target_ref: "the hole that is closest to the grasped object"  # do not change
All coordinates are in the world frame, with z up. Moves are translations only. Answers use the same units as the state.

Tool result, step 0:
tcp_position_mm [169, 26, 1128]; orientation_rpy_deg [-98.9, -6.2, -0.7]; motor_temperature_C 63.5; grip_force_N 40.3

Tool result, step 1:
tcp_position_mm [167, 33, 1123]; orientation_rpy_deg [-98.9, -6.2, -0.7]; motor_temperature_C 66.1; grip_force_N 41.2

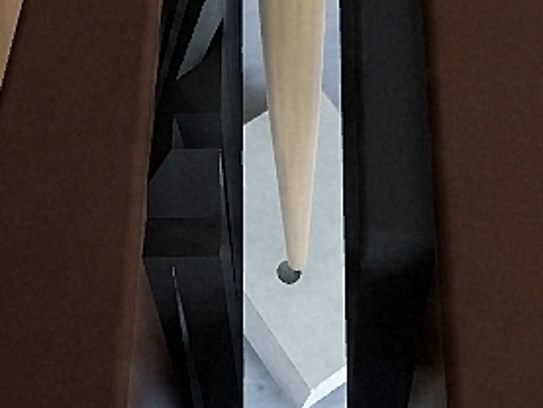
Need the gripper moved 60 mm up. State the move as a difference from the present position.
[0, 0, 60]
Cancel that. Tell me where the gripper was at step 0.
[169, 26, 1128]
